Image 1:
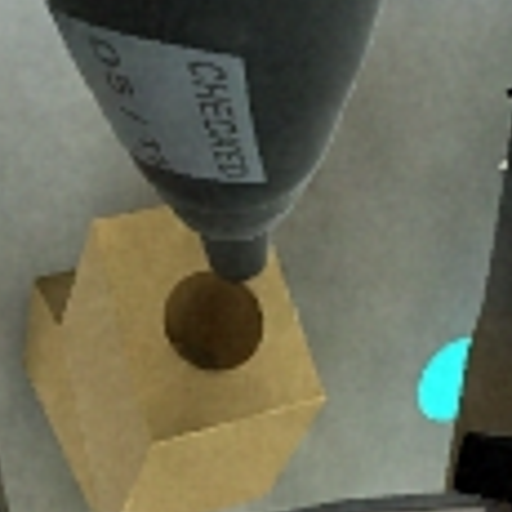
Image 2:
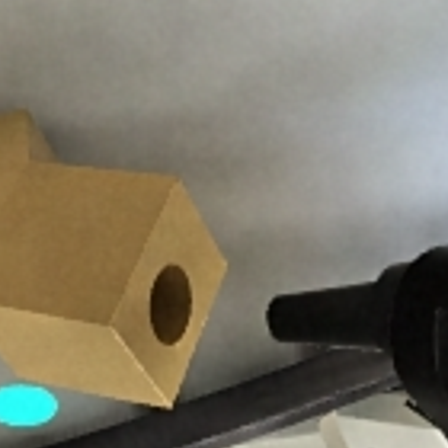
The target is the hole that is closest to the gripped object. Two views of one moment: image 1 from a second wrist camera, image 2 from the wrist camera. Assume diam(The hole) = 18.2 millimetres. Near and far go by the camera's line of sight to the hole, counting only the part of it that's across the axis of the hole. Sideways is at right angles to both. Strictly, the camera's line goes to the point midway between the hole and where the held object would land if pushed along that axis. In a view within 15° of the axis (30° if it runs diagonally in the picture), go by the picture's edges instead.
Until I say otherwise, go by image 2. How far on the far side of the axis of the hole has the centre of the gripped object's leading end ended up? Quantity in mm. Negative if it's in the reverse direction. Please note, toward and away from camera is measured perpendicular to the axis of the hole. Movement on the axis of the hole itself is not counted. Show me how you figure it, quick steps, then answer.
Image 2: leading end at (282, 319), hole at (171, 304)
Image 1: leading end at (237, 251), hole at (214, 319)
Let g be the gap along the axis, d the offset away from image 2's camera, and s the offset downward in image 2
s ≈ 0.1 mm
In image 2 it looks 22.8 mm out along the axis: 0.86 g + 0.5 d = 22.8
In image 1 it looks 10.6 mm out along the axis: 0.49 g + 0.84 d - 0.25 s = 10.6
Solving: g = 29.0 mm, d = -4.3 mm
=> -4.3
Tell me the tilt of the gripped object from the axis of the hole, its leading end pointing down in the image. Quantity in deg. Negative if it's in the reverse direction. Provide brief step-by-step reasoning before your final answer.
Leading end at (282, 319)
10 mm back along its center line: (320, 318)
If it were straight, that would be at (327, 323)
The difference has a component of 4.9 px up in the image
At about 4.87 px/mm, that's 4.9 / 4.87 = 1.0 mm
Its tail end leans asin(1.0 / 10) = 6° that way, so its leading end points down in the image
=> 6
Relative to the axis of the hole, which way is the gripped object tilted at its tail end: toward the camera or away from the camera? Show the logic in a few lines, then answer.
If it were straight, the gripped object would be seen about 65° from end-on
It's seen about 50° from end-on
Its tail end leans 65 - 50 = 15° toward the camera, so its leading end points away from the camera
=> Toward
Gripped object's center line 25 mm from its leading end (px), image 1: (234, 186)
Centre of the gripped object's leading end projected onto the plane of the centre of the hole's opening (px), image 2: (162, 304)
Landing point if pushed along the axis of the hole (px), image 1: (200, 336)
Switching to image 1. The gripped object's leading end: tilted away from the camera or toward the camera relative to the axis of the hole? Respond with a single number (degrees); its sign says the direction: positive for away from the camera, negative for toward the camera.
13
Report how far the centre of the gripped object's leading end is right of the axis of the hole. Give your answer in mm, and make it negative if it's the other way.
-1.0
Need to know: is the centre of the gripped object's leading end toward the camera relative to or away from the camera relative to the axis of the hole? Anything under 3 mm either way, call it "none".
Toward
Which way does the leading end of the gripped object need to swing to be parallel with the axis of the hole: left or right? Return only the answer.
Left
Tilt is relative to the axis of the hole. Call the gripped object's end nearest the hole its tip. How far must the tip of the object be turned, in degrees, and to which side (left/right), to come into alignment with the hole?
10 degrees, left
